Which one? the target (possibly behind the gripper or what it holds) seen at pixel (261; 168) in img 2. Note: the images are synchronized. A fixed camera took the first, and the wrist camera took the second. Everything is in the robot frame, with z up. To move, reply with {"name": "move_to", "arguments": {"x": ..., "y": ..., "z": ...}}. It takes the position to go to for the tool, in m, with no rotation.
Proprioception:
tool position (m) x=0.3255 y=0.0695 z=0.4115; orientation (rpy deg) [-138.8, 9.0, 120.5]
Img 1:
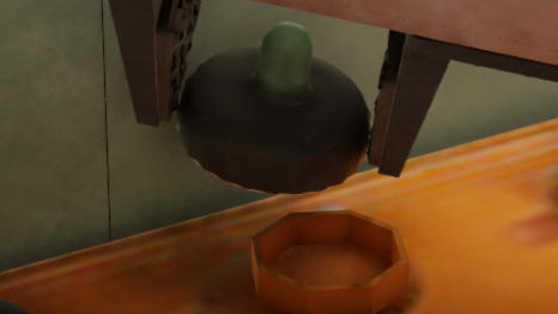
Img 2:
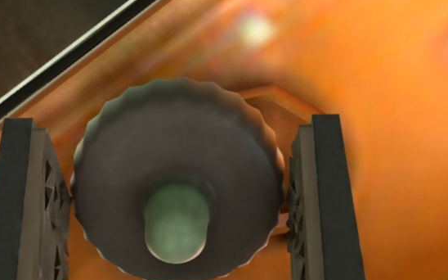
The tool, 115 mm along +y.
{"name": "move_to", "arguments": {"x": 0.3255, "y": 0.1845, "z": 0.4115}}
